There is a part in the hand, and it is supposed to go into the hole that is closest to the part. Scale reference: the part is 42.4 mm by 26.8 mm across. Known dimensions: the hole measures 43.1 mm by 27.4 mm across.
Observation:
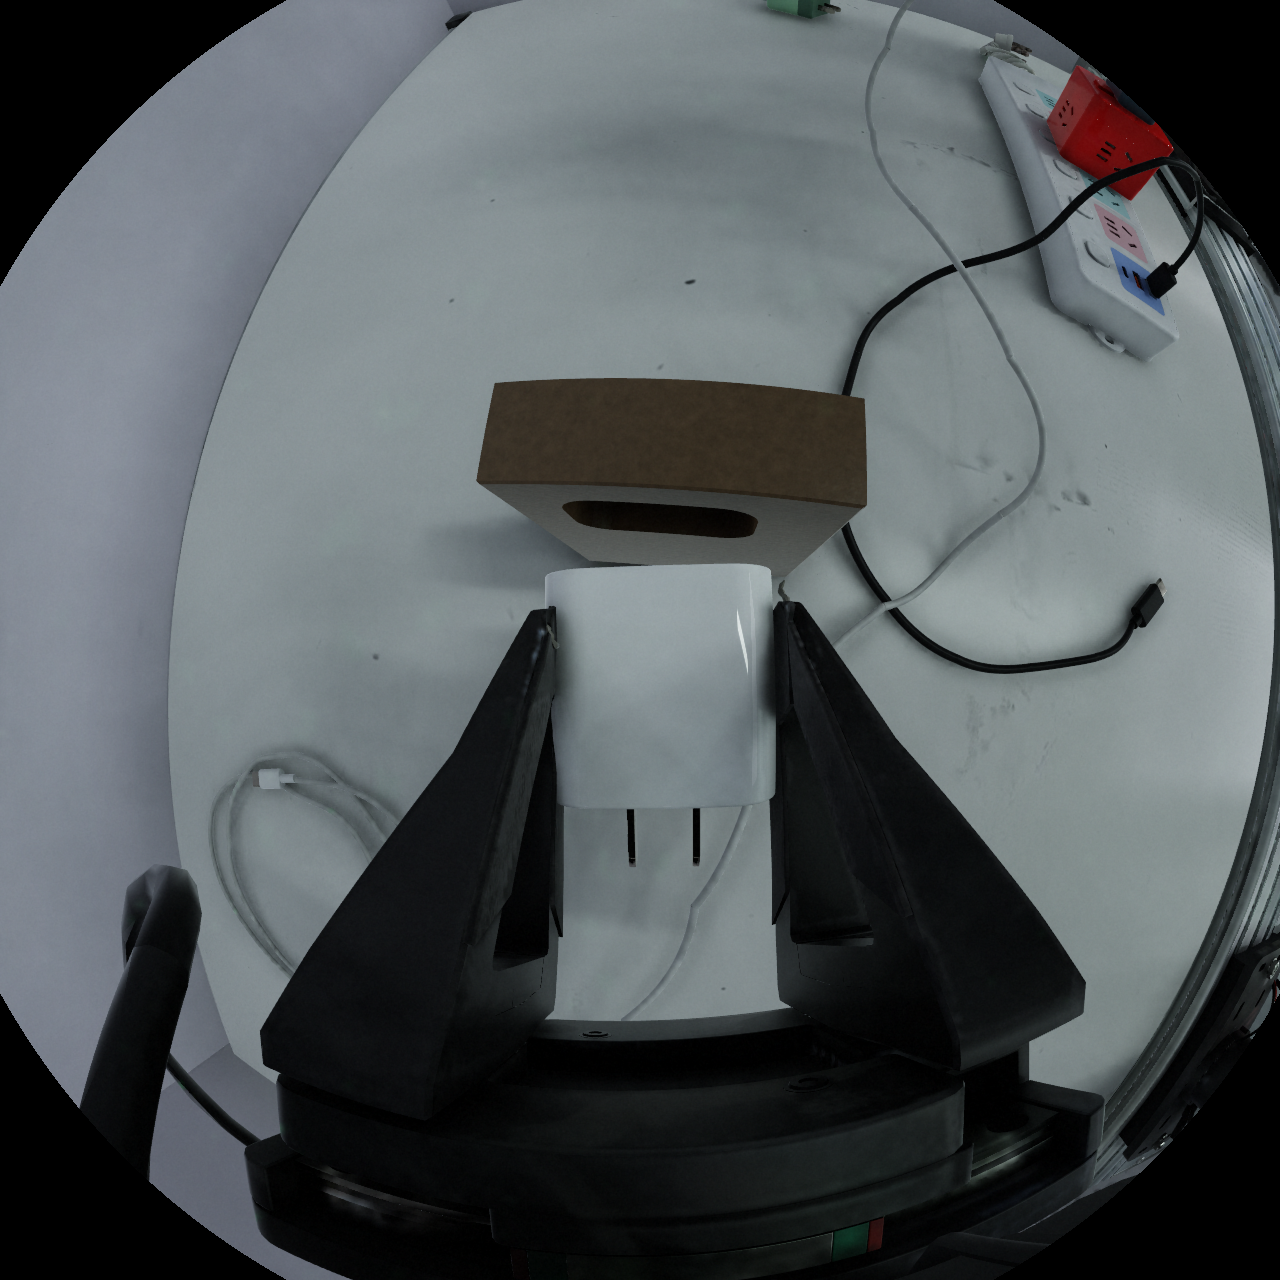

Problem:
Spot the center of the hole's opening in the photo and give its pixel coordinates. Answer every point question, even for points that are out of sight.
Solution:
(660, 520)
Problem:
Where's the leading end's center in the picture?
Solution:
(658, 577)
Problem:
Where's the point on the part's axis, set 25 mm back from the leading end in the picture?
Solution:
(661, 705)
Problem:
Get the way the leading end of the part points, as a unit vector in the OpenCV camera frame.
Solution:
[-0.02, -1.00, 0.04]
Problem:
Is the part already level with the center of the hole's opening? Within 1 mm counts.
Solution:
No
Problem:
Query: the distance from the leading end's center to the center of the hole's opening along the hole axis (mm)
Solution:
14.9
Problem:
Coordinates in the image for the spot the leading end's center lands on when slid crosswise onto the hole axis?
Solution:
(654, 585)
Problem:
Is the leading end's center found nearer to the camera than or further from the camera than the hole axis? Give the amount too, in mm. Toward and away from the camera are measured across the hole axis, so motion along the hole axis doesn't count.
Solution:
13.6 mm nearer
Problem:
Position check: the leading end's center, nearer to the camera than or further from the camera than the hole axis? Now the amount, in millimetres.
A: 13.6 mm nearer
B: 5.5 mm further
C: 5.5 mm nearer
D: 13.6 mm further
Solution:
A
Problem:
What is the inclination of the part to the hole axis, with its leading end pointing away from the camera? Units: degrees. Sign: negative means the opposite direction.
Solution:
3
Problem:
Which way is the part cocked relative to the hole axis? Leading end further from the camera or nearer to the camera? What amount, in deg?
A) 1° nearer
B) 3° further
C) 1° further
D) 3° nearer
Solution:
B
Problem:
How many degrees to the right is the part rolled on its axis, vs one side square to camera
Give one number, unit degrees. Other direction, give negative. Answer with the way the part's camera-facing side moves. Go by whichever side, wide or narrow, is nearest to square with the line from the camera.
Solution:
-1
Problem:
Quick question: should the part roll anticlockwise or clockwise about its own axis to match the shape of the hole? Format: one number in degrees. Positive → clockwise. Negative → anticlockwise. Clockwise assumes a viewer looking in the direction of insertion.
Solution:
-4
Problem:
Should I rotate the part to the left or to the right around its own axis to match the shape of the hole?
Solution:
Left
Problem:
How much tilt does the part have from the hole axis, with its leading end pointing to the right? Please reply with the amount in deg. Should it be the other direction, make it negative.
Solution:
-7
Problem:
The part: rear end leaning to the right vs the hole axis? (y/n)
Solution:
Yes
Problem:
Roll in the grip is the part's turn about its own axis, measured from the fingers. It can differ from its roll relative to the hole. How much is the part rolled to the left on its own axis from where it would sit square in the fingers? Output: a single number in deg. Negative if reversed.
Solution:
4
